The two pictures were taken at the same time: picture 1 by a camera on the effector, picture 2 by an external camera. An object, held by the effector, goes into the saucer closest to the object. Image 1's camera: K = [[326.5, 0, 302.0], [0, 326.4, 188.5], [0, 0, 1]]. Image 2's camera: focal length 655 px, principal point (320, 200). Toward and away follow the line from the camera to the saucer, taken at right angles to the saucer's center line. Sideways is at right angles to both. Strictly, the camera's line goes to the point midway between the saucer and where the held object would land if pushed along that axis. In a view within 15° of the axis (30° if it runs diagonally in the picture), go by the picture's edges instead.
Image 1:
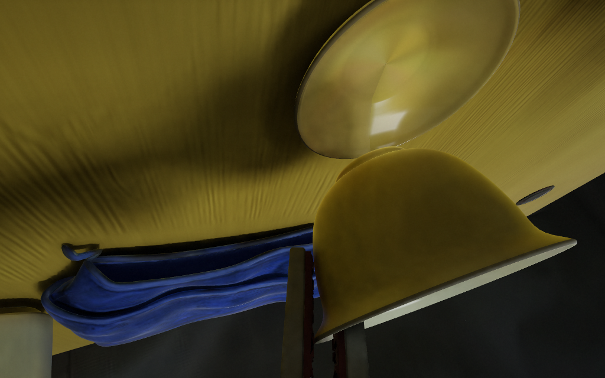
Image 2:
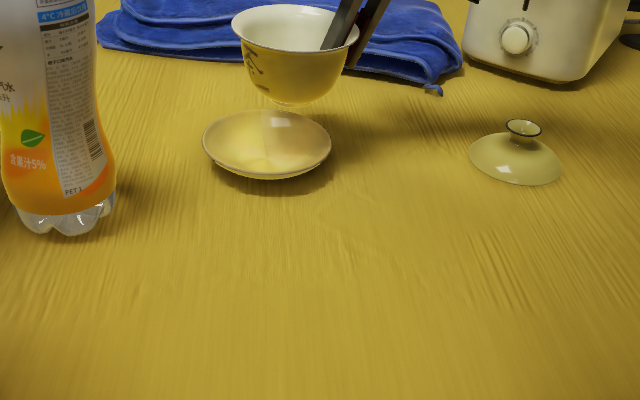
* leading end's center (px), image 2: (291, 97)
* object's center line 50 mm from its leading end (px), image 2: (295, 33)
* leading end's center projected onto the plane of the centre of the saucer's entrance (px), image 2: (290, 125)
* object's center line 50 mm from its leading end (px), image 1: (428, 284)
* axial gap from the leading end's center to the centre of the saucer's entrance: 2.36 cm
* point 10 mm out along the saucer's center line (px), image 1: (414, 108)
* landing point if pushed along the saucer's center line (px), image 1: (350, 128)
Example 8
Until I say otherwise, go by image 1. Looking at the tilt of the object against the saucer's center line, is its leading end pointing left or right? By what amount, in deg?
0°
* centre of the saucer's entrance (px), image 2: (267, 138)
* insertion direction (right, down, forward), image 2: [-0.07, 0.82, 0.57]
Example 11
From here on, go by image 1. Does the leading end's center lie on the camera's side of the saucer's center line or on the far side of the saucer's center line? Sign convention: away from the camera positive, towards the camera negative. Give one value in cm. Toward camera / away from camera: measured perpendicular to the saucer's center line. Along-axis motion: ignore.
+0.42
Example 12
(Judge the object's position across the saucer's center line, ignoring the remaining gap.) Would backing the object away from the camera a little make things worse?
Yes
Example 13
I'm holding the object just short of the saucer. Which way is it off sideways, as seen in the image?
Left.
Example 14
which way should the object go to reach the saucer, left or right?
right
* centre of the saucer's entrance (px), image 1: (403, 90)
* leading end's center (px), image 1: (371, 170)
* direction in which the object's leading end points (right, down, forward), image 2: [-0.08, 0.81, 0.58]
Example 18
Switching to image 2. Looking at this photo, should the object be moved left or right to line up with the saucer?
It should be moved left.
